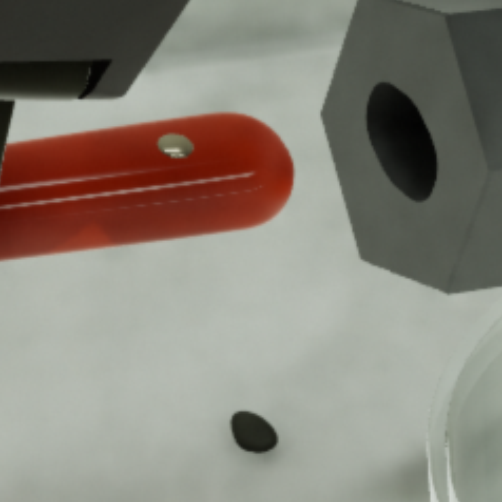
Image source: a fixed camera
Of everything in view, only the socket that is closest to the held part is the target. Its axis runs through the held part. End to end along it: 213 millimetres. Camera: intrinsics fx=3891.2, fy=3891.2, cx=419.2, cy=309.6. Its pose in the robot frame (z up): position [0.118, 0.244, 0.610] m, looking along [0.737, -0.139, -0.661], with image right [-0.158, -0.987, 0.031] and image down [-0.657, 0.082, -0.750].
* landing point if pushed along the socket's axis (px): (416, 145)

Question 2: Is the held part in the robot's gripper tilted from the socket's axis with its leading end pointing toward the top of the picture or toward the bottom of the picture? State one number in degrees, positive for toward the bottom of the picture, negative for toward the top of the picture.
-1
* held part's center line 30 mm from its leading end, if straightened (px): (80, 189)

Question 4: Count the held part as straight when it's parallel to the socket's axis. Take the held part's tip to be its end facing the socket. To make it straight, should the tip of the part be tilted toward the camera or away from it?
The tip should be tilted 7° away from the camera.

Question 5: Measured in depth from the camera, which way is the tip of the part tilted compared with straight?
Toward the camera

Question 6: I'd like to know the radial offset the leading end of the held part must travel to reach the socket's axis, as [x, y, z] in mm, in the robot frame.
[3.0, 1.5, -1.6]
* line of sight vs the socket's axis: 59°
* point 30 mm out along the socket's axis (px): (201, 167)

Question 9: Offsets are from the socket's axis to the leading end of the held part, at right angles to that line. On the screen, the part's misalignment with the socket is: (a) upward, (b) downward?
(b) downward

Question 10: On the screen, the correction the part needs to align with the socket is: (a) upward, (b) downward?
(a) upward
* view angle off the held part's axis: 68°

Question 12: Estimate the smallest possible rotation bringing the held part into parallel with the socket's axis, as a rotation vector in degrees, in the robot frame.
[5, 1, 5]
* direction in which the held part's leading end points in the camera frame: [0.90, -0.15, 0.40]
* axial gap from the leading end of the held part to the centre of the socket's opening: 19 mm

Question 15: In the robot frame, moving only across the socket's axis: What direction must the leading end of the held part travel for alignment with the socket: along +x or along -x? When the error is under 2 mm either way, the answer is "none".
+x

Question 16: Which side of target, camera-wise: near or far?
Near.

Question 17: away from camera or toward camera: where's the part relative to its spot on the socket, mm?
toward camera, 4 mm
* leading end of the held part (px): (288, 162)
